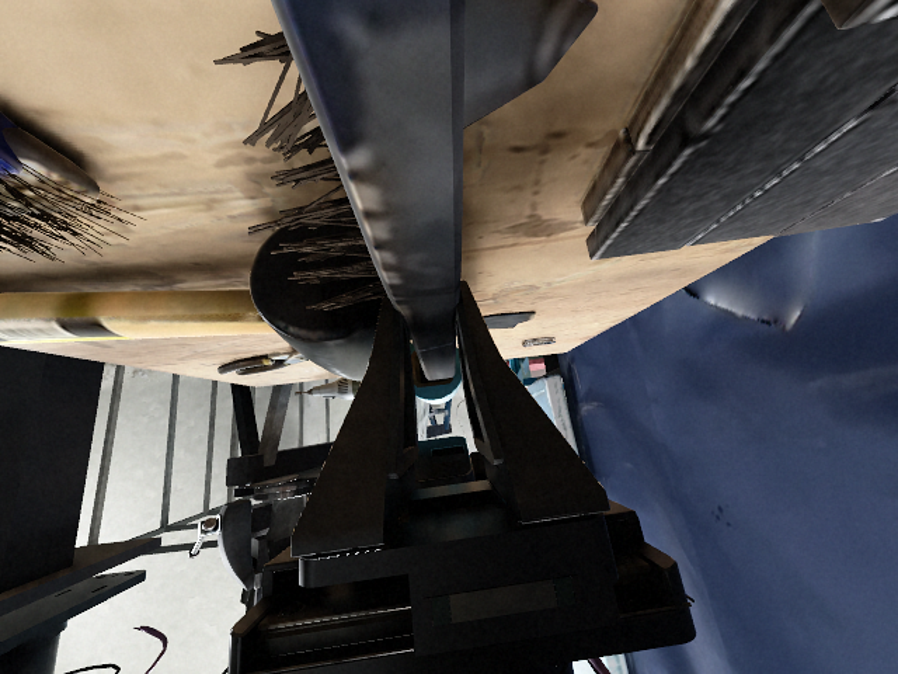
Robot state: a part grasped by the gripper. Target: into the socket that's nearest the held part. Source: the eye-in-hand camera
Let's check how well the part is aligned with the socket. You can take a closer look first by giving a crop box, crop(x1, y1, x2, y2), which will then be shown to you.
crop(370, 290, 520, 440)
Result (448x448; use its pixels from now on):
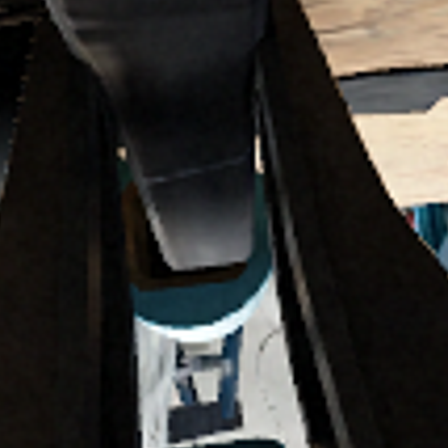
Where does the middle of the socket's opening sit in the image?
x=183, y=229
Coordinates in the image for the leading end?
x=206, y=227
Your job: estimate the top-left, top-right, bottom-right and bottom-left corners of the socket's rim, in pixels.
x=129, y=190, x=227, y=179, x=237, y=270, x=137, y=281
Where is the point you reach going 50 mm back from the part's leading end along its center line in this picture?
x=192, y=152
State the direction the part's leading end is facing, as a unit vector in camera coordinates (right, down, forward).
[0.02, 0.35, 0.94]
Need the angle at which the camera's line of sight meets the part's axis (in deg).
15°
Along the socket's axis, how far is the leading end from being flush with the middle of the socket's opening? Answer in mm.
Can't tell exactly when looking along the axis: probably 0 to 10 mm. A look from the side would help.
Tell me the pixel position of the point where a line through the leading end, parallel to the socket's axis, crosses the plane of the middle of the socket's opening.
x=206, y=231
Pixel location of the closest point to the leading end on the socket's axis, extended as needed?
x=181, y=225
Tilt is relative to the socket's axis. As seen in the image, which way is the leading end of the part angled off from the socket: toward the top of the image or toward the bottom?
bottom
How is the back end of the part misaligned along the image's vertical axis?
Tilted up
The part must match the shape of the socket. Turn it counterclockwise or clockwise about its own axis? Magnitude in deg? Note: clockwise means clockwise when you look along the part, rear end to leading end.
Clockwise, 1°
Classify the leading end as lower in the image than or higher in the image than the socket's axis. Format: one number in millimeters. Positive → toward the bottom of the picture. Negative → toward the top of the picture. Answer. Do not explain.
0.5
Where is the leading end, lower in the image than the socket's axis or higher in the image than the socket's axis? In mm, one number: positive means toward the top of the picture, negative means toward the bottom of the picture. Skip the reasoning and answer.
-0.5
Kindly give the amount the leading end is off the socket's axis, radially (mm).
5.5 mm
